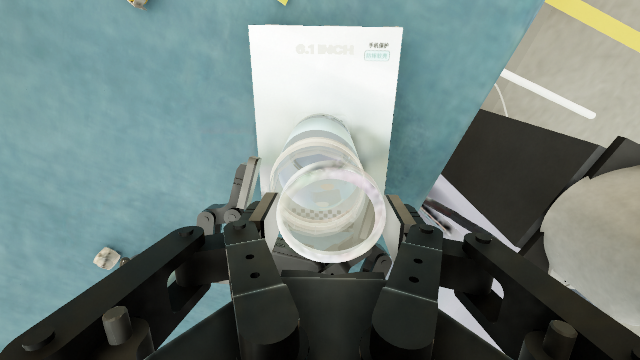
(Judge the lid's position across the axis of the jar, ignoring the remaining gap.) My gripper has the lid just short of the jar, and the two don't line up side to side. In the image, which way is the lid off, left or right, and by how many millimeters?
Right, 7.6 mm

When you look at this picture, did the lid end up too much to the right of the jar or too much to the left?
right

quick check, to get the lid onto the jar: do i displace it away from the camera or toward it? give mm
toward the camera, 8.0 mm

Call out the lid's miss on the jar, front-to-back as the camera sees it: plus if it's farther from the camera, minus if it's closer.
+8.0 mm
